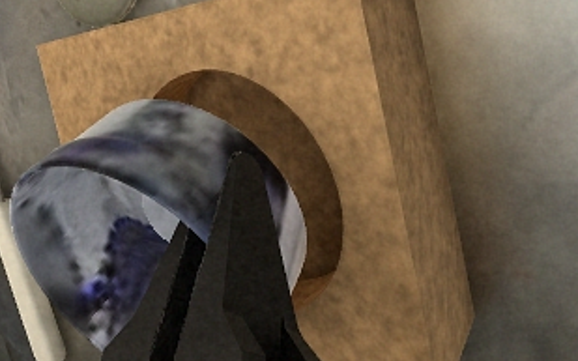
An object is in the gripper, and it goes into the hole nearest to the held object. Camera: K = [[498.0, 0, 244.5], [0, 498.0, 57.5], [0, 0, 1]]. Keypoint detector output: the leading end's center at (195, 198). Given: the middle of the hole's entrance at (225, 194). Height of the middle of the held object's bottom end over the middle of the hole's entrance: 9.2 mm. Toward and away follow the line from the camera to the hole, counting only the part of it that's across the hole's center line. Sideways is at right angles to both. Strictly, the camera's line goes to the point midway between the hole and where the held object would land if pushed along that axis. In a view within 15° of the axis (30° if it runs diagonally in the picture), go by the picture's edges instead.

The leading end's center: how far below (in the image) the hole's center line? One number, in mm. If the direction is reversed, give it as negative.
-3.0
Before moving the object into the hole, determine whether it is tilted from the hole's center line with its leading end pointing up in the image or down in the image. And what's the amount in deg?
up, 16°
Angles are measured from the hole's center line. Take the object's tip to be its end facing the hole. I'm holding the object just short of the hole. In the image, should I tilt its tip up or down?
Down
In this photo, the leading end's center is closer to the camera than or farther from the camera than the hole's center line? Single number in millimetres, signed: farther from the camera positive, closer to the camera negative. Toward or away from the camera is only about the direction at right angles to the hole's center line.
+0.3
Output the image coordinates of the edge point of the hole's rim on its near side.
(314, 137)
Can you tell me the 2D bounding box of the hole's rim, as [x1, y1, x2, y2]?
[137, 69, 343, 314]
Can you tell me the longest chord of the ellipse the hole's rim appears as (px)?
263 px
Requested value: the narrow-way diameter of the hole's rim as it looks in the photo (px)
184 px
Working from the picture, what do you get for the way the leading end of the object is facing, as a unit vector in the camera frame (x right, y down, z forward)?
[0.43, -0.43, 0.79]
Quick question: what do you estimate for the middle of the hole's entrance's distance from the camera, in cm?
13.4 cm
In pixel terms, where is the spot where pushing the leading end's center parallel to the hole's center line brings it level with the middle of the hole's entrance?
(218, 184)
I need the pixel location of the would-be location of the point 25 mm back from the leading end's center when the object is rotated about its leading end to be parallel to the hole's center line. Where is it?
(115, 248)
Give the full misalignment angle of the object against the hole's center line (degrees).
17°
